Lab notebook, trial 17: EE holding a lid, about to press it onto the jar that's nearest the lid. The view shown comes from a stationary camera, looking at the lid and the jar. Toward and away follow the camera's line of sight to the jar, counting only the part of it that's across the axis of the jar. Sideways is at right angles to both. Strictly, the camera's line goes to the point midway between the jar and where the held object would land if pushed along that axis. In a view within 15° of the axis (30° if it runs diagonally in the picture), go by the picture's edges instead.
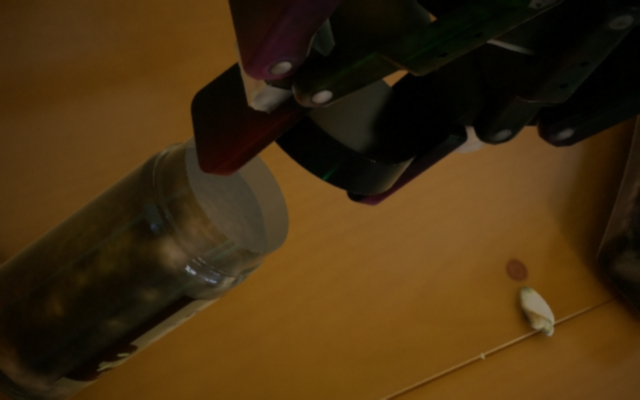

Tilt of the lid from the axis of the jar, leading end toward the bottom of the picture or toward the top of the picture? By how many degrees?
Down, 14 degrees
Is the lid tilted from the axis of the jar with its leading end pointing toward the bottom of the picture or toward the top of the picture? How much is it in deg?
Down, 14 degrees
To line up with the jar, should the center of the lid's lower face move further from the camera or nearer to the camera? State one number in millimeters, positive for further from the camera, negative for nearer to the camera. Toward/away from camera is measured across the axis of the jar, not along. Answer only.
+1.9
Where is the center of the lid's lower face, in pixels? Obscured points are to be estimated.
(322, 129)
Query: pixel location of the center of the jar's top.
(237, 190)
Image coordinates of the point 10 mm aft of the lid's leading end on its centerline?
(345, 101)
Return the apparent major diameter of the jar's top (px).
142 px
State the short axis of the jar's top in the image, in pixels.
78 px
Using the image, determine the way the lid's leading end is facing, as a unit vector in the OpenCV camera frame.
[-0.56, 0.67, 0.48]
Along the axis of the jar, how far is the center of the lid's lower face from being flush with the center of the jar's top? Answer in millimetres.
31.5 mm
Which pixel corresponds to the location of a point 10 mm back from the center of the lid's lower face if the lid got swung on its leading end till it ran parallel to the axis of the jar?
(351, 109)
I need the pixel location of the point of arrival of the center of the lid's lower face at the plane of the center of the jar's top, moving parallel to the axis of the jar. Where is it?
(233, 191)
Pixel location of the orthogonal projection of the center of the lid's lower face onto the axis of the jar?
(326, 128)
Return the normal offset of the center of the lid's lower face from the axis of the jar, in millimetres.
1.9 mm
